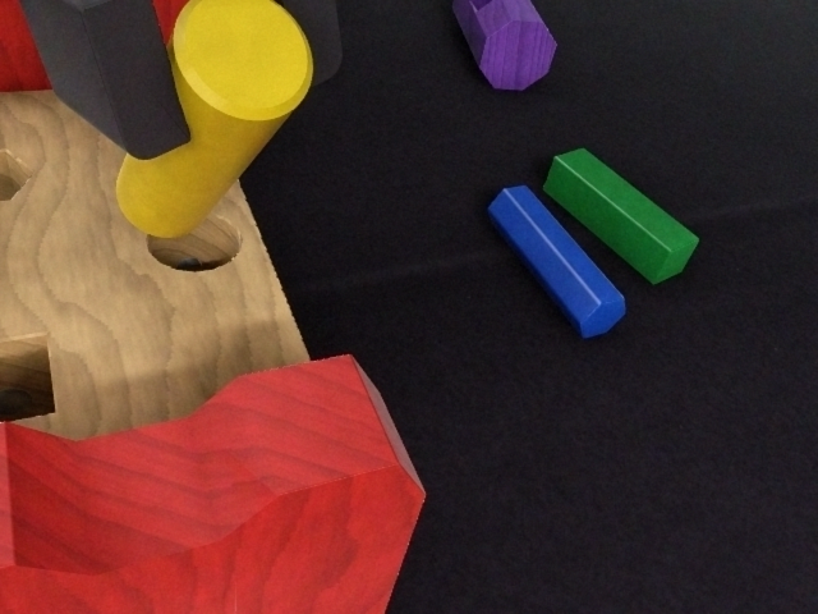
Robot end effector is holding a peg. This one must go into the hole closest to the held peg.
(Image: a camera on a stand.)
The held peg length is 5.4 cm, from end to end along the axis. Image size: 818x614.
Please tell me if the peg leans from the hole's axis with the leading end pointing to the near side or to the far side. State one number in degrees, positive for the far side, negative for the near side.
35
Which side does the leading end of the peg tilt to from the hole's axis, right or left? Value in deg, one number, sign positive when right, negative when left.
-11
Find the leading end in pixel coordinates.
(163, 195)
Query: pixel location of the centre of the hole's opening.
(194, 239)
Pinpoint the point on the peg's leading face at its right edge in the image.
(209, 197)
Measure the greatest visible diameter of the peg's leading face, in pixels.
97 px
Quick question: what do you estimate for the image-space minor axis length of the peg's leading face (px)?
85 px
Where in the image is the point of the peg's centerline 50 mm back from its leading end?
(238, 65)
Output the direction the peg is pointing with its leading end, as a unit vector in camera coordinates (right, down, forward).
[-0.45, 0.17, 0.88]
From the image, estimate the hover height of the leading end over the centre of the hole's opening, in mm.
10.2 mm
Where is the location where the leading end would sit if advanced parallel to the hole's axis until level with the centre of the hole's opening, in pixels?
(166, 240)
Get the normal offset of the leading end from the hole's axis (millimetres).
4.9 mm
